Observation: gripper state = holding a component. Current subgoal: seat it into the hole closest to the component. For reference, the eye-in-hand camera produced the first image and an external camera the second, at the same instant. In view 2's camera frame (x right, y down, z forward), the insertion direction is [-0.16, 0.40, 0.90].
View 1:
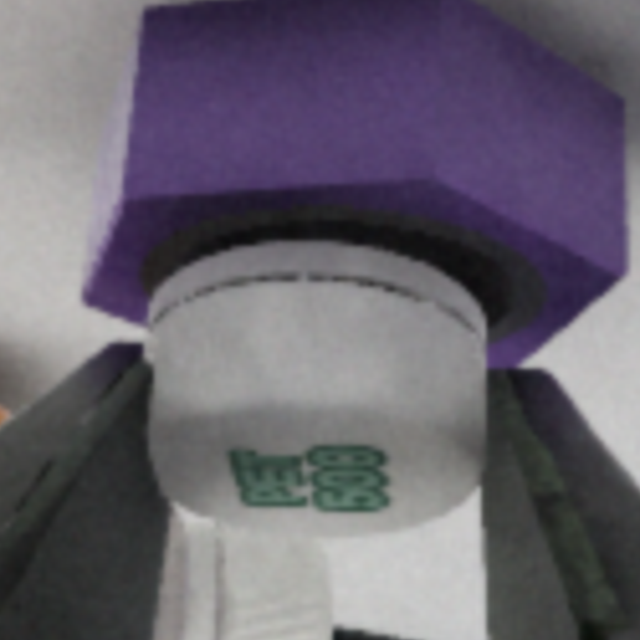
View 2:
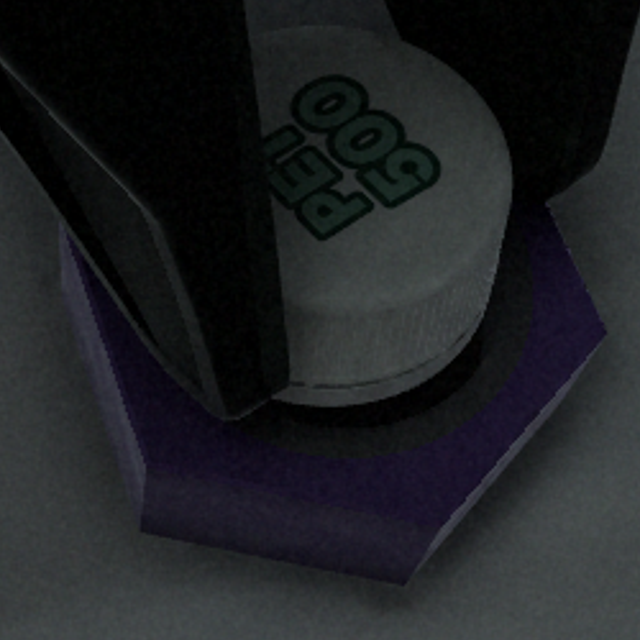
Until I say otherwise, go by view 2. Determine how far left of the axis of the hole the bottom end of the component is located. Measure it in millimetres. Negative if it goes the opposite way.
1.6
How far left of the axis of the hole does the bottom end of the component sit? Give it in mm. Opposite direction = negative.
1.6
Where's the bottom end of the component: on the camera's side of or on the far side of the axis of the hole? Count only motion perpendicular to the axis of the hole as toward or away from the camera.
camera's side
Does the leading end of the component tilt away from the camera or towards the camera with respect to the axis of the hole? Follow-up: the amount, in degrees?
towards, 5°
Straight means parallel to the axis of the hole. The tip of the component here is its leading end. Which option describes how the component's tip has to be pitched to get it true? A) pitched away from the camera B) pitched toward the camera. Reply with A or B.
A
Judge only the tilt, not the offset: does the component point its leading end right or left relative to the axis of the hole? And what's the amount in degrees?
right, 6°
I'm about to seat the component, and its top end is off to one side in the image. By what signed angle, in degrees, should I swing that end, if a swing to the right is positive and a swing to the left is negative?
6°
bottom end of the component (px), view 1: (317, 329)
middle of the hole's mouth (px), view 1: (343, 293)
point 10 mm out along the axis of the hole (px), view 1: (337, 398)
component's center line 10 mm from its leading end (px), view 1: (312, 430)
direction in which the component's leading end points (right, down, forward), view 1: [0.01, -0.85, 0.52]
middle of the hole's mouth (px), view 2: (338, 270)
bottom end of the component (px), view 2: (322, 259)
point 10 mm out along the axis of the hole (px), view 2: (354, 215)
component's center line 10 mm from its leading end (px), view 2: (329, 190)
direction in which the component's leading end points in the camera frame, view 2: [-0.09, 0.51, 0.86]
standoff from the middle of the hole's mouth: 3.7 mm
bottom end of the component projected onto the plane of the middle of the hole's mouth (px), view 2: (317, 279)
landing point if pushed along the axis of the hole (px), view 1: (319, 290)
